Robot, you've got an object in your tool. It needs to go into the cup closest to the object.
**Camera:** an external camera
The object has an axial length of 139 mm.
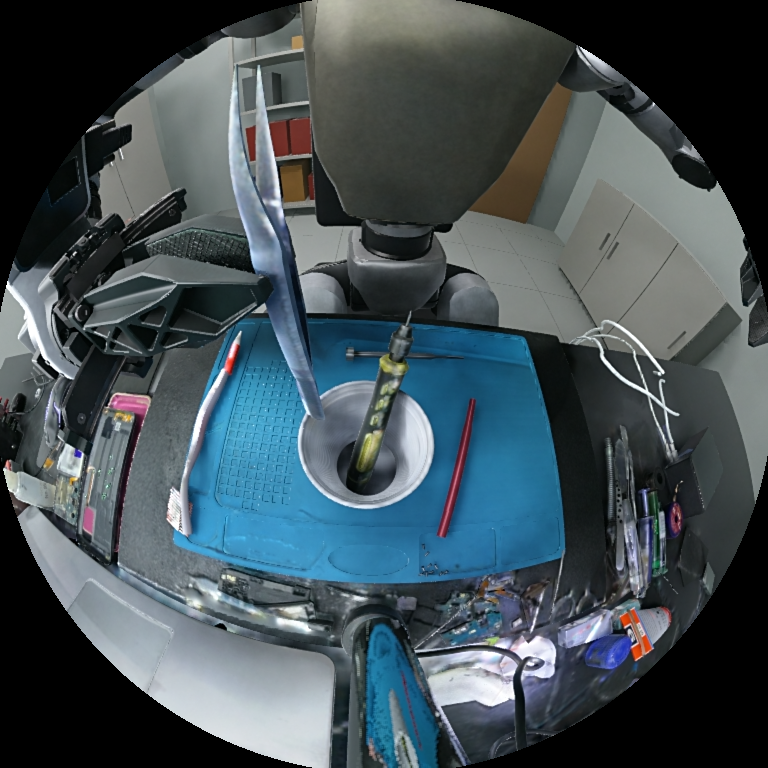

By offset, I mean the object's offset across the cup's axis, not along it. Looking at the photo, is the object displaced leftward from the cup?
Yes

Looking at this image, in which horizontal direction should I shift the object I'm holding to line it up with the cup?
To the right.

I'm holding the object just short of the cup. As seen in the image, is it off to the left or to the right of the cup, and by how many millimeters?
To the left, 22.1 mm

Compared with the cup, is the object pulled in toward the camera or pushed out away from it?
Pushed out
